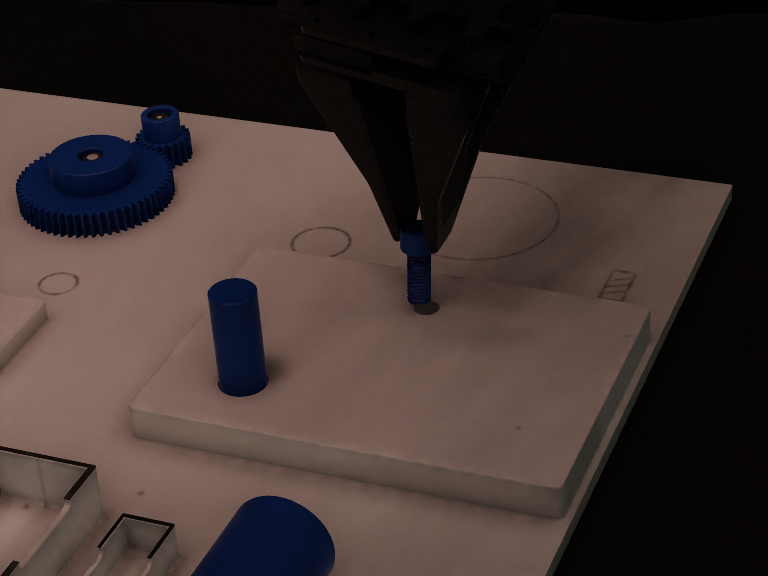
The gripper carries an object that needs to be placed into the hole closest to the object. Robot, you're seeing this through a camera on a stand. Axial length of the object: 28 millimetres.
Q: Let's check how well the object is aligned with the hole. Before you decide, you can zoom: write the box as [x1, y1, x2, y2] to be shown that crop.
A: [360, 210, 480, 330]
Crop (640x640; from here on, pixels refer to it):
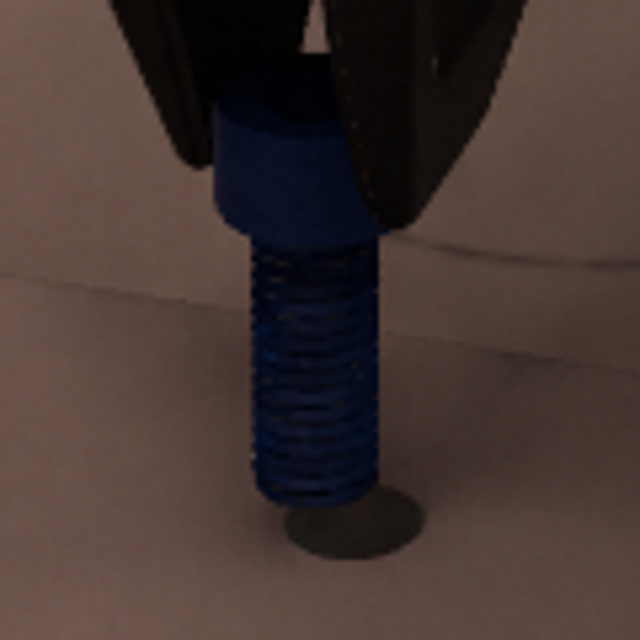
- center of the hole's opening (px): (354, 520)
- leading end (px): (315, 478)
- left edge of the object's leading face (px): (250, 479)
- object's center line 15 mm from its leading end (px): (313, 276)
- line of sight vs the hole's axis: 57°
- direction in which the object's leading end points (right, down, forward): [0.01, 0.88, 0.48]
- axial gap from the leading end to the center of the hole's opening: 3.6 mm
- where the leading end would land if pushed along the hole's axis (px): (318, 524)
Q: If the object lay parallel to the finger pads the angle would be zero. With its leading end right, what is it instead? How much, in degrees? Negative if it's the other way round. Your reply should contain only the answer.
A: 3
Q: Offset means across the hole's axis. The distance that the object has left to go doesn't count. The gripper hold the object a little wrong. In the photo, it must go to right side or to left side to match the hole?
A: Right side
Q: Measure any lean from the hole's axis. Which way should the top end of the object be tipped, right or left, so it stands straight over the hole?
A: It should be tipped left.
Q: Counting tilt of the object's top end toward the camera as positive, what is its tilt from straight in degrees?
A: -4°
